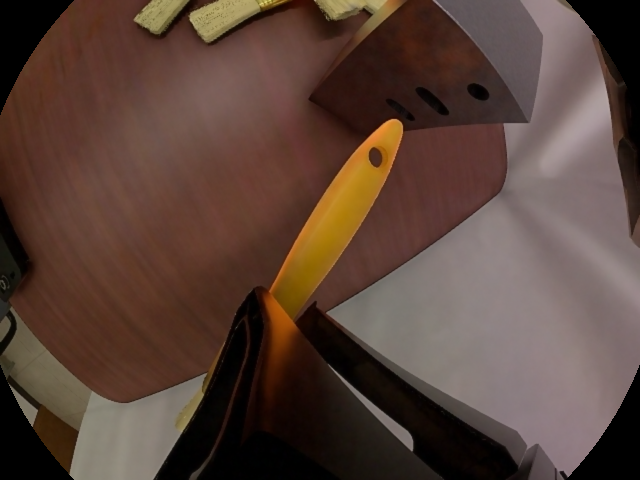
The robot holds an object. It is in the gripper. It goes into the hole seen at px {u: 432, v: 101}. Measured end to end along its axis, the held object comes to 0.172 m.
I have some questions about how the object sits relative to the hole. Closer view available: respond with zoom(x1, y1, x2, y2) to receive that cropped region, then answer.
zoom(260, 30, 490, 260)
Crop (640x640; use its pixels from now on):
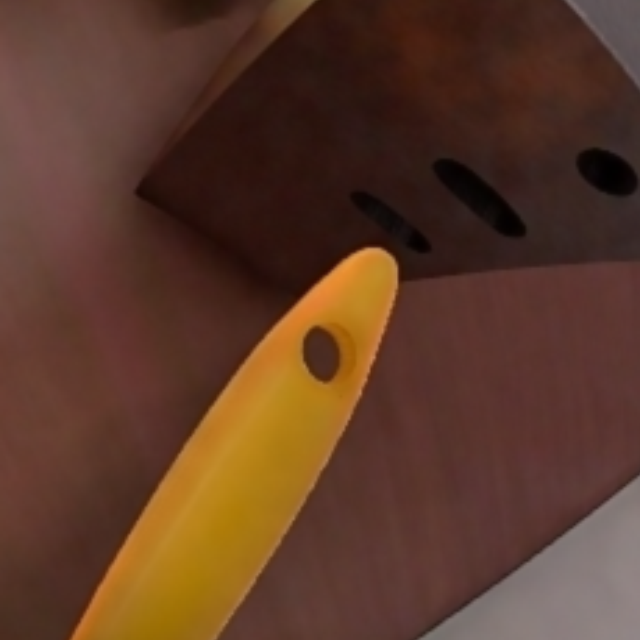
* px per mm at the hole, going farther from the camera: 3.6
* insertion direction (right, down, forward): [0.48, -0.86, -0.16]
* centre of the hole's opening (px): [480, 199]
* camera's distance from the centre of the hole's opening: 10.0 cm
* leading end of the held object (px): [384, 254]
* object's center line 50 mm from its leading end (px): [180, 578]
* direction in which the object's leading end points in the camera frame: [0.53, -0.84, -0.05]

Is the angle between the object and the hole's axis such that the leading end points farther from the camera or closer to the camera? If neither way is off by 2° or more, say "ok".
farther

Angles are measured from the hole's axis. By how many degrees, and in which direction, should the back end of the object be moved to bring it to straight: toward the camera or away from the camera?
6°, away from the camera

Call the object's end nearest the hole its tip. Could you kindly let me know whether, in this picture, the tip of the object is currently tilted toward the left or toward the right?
The tip is tilted toward the right.
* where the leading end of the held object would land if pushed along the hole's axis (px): [431, 168]
